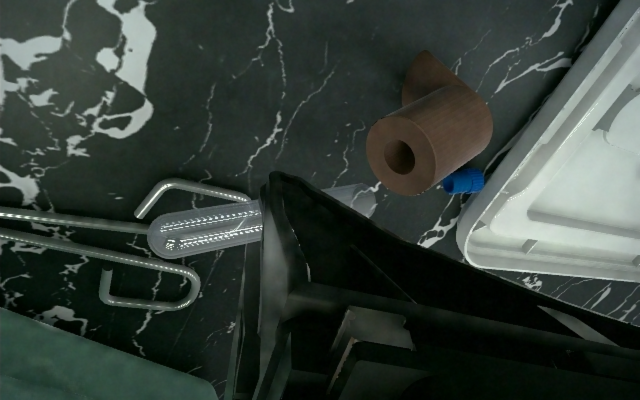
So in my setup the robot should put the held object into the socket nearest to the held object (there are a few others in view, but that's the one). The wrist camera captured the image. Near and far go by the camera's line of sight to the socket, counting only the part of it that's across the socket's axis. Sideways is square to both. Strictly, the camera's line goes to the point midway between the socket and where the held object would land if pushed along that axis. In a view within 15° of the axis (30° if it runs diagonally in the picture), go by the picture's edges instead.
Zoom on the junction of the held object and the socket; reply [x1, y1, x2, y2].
[330, 110, 460, 240]
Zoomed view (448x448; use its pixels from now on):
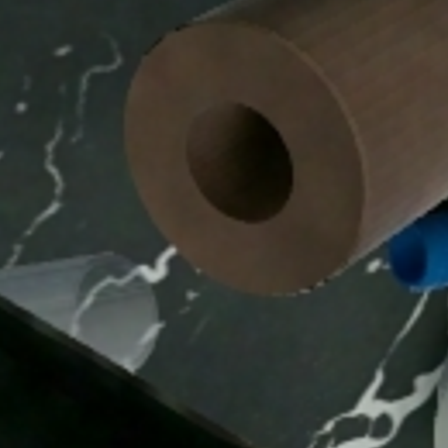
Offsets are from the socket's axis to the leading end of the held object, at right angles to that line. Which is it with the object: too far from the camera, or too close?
Too far from the camera, 11 mm.
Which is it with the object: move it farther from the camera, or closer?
Move it closer to the camera, 11 mm.
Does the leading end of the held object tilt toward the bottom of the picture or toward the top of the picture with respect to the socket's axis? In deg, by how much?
Down, 15.7°
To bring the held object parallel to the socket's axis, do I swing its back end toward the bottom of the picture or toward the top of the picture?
Down
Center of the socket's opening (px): (238, 162)
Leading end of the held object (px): (113, 313)
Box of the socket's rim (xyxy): [186, 101, 292, 222]
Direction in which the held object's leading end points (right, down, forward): [0.75, -0.13, 0.65]
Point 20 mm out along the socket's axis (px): (115, 236)
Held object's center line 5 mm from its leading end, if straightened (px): (81, 333)
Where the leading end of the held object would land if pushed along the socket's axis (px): (201, 256)
